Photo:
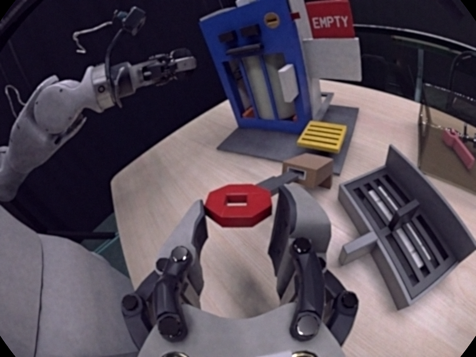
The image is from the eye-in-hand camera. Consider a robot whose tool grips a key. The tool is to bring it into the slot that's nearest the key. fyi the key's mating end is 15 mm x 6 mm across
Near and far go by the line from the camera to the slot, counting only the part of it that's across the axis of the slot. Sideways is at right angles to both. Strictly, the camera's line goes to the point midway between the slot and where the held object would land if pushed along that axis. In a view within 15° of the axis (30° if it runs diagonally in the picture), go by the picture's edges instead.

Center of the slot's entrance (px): (296, 173)
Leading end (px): (294, 174)
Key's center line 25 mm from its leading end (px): (276, 183)
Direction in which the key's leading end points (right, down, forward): [0.74, -0.30, 0.59]
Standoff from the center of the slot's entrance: 4.9 mm
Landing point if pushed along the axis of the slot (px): (296, 173)

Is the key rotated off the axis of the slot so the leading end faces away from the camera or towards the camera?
Towards

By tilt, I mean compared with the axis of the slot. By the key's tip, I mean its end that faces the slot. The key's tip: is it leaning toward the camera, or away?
toward
